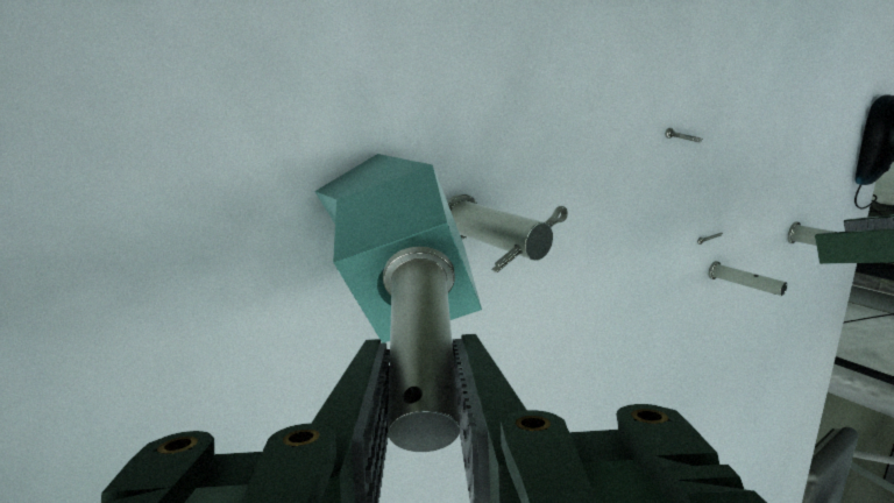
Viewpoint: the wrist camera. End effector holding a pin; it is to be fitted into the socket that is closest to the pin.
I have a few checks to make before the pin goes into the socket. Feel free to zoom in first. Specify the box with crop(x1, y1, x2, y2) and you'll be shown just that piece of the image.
crop(240, 120, 570, 450)
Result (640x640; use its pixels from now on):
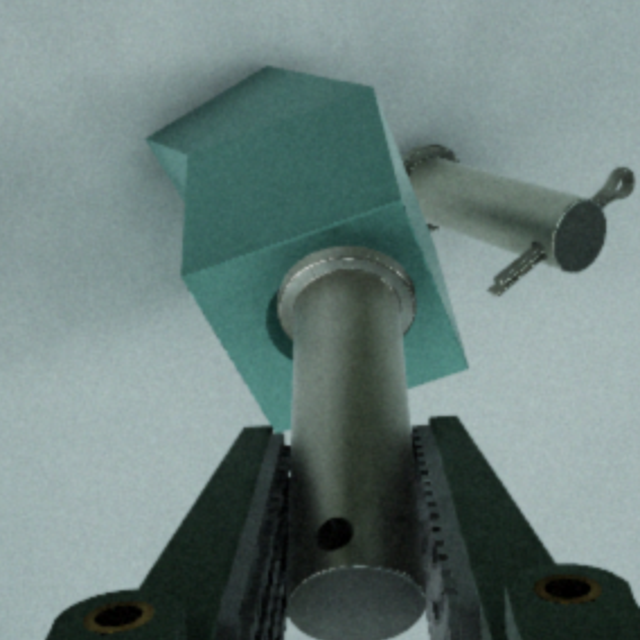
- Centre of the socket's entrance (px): [335, 318]
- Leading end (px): [347, 298]
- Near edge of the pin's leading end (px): [339, 244]
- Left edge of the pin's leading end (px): [278, 305]
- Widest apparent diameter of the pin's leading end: 137 px
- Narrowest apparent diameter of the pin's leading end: 105 px
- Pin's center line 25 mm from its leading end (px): [350, 394]
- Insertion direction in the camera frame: [-0.14, -0.59, 0.79]
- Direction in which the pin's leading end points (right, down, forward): [-0.06, -0.61, 0.79]
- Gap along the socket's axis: 9.5 mm
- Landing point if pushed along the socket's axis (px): [342, 268]
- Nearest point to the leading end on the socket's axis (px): [340, 349]
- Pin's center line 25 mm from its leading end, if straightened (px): [361, 391]
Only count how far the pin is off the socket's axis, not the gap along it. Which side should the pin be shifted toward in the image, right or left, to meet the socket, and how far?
Left, 2.7 mm
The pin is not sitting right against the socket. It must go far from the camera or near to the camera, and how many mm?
Far from the camera, by 12.4 mm.
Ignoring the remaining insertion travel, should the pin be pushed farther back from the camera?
Yes.
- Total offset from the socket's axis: 12.7 mm
